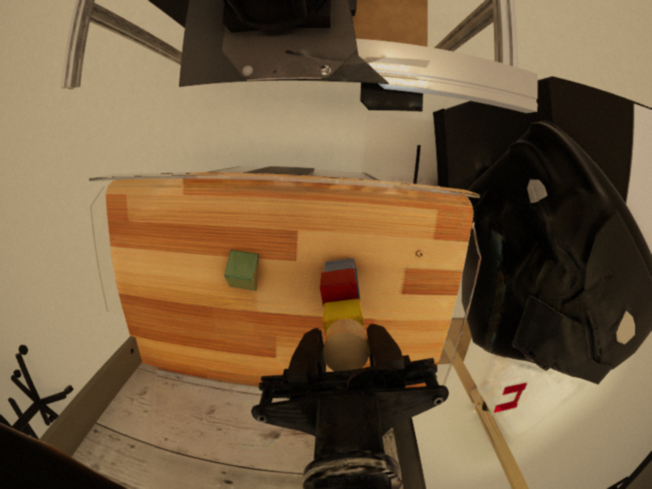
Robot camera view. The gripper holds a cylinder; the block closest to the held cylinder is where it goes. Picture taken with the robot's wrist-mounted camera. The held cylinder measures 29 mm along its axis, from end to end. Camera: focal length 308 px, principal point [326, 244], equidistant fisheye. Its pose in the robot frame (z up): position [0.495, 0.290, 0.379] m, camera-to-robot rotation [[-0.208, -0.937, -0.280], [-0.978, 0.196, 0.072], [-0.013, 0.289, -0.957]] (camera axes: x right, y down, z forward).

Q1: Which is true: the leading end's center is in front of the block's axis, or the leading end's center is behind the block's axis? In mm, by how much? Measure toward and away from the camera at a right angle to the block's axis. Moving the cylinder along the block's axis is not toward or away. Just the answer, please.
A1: in front, 3 mm
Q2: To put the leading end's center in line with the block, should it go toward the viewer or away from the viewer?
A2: away
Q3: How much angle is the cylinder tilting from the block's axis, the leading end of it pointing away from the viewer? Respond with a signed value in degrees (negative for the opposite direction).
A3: 14
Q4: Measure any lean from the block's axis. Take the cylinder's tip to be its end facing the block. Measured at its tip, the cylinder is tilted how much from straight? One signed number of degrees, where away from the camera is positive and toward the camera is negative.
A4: +14°
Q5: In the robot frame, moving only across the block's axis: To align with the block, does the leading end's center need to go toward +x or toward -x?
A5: -x
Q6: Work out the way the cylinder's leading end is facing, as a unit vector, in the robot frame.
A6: [-0.24, 0.00, -0.97]
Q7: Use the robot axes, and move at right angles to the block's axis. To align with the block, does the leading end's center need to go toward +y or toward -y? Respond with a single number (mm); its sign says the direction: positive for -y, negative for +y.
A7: -1
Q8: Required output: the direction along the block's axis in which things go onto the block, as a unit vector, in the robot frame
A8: [0.00, 0.00, -1.00]
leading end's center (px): [346, 337]
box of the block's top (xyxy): [322, 316, 366, 353]
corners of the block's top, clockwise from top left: [322, 321], [362, 316], [366, 348], [329, 353]
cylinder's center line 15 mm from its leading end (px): [346, 345]
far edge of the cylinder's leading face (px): [347, 356]
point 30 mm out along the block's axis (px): [347, 360]
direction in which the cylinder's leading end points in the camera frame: [0.06, -0.06, 1.00]
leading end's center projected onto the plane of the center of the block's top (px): [345, 332]
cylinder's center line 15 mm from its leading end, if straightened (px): [347, 350]
